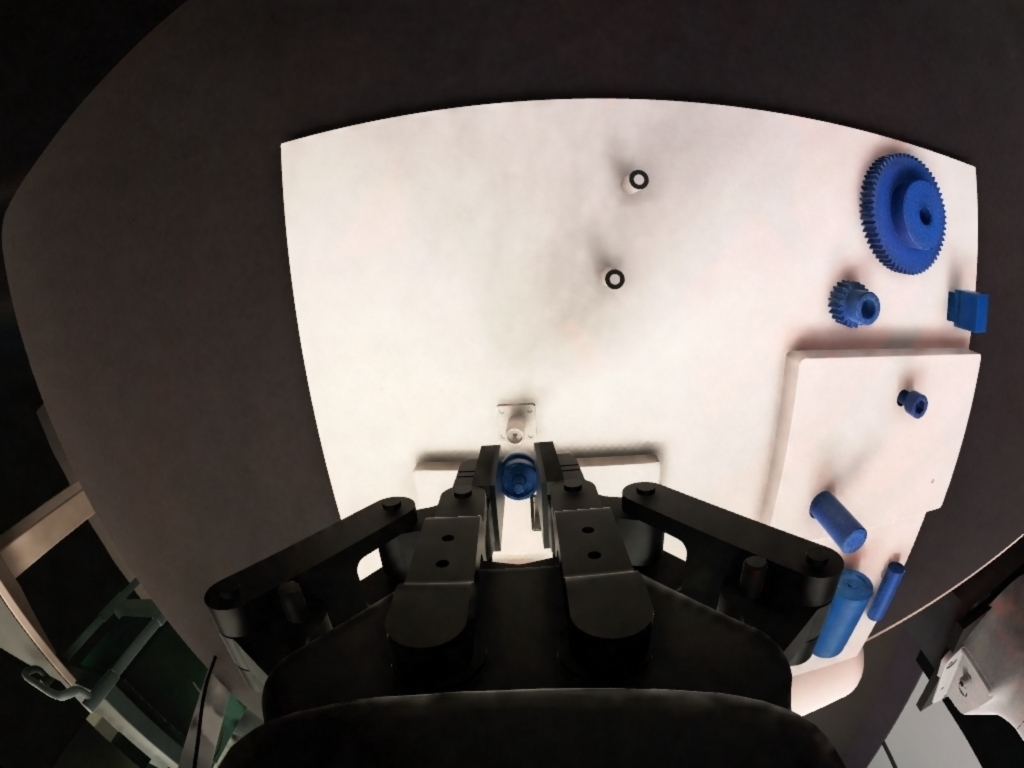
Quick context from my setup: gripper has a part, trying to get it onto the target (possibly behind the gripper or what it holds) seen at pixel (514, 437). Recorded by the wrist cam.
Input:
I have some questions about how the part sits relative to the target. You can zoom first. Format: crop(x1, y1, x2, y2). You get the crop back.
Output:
crop(460, 390, 610, 540)
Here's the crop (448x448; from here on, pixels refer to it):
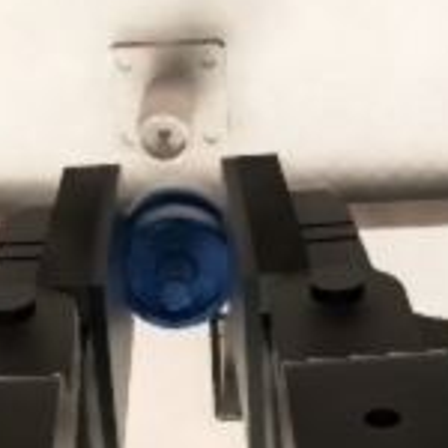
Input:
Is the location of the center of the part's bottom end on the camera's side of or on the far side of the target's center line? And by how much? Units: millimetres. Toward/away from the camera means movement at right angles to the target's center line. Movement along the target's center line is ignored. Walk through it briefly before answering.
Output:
Leading end at [176, 238], target at [163, 140]
Gap along the axis ≈ 24.5 mm
Pushed straight on, it lands at [184, 154]
Its miss has a component of 11.9 px away from the camera
Scale that way ≈ 6.41 px/mm
Offset = 11.9 / 6.41 = 1.9 mm
Answer: 1.9 mm to the far side
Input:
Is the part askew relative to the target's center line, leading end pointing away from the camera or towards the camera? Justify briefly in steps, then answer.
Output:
Leading end at [176, 238]
20 mm back along its center line: [177, 287]
If it were straight, that would be at [168, 324]
The difference has a component of 35.6 px towards the camera
At about 7.6 px/mm, that's 35.6 / 7.6 = 4.7 mm
Its tail end leans asin(4.7 / 20) = 14° that way, so its leading end points away from the camera
Answer: away
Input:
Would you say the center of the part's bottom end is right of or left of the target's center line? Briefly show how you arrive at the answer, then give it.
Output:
Leading end at [176, 238], target at [163, 140]
Gap along the axis ≈ 24.5 mm
Pushed straight on, it lands at [184, 154]
Its miss has a component of 22.5 px right
Scale that way ≈ 7.1 px/mm
Offset = 22.5 / 7.1 = 3.2 mm
Answer: right
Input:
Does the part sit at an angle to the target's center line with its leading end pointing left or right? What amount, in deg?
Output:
1 degree left
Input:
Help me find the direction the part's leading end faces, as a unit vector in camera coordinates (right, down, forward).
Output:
[0.01, -0.08, 1.00]
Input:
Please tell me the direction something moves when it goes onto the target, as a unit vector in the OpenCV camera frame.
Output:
[0.06, -0.31, 0.95]
